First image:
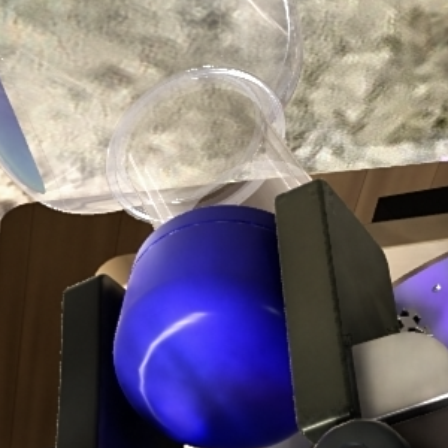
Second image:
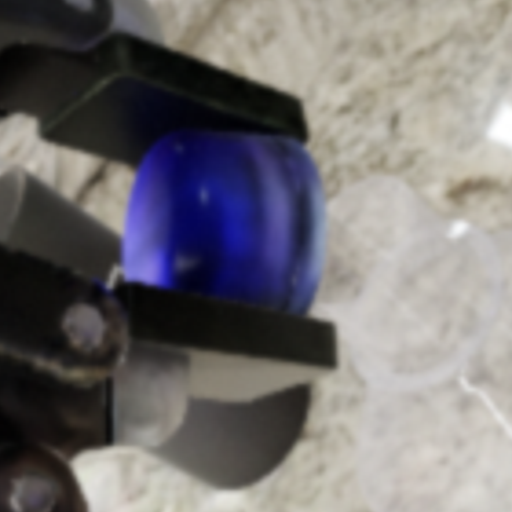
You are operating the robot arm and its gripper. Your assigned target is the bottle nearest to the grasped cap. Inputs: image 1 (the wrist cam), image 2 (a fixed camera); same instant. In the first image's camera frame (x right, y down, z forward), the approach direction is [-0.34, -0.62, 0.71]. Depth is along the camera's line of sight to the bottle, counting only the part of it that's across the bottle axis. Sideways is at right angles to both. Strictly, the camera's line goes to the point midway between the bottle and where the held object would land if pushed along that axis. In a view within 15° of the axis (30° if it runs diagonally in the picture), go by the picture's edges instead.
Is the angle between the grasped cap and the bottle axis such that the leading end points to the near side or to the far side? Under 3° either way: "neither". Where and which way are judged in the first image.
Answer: Far side
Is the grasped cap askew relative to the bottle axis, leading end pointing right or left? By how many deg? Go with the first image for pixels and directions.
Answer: Right, 22°
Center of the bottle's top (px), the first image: (245, 227)
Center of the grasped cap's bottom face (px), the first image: (234, 292)
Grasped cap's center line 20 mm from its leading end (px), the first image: (218, 383)
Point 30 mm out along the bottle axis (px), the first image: (329, 363)
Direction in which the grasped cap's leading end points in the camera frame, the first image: [0.14, -0.55, 0.82]
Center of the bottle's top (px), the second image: (351, 243)
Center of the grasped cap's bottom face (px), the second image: (276, 240)
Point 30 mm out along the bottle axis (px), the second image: (222, 137)
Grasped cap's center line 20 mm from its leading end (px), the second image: (150, 231)
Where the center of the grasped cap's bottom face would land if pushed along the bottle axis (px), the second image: (329, 281)
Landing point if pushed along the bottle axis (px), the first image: (203, 237)
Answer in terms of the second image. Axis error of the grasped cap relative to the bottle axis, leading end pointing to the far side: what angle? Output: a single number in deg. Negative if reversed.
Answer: -2
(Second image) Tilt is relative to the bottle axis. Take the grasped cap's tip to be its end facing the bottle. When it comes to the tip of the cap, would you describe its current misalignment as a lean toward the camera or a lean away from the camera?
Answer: Toward
